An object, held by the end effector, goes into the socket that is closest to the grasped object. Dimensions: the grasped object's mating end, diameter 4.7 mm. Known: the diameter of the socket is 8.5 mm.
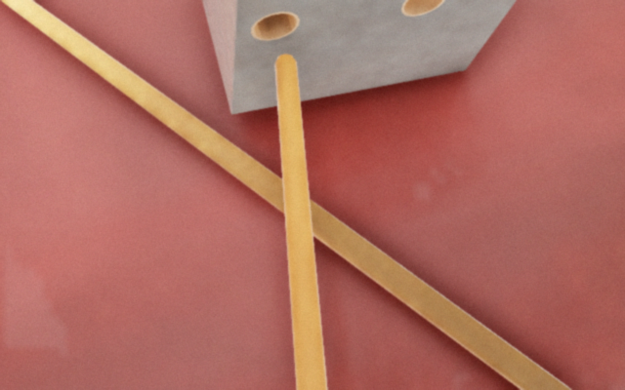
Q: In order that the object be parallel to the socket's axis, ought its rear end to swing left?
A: no
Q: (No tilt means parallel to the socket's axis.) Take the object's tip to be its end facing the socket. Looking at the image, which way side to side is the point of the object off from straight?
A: Right
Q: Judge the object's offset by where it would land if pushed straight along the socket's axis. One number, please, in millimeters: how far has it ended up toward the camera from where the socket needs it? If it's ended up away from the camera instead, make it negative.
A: -3 mm
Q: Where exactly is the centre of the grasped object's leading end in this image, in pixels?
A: (285,57)
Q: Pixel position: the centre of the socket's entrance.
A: (275,26)
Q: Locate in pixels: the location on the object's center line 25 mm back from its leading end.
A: (295,178)
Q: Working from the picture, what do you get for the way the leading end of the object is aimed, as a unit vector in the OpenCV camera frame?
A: [-0.08, -0.96, 0.27]
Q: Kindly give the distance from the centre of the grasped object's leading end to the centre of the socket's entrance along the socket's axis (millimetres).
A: 5
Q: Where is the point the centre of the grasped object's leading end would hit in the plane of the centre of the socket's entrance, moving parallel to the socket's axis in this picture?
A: (278,34)
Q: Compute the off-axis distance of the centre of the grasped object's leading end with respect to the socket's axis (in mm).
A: 3
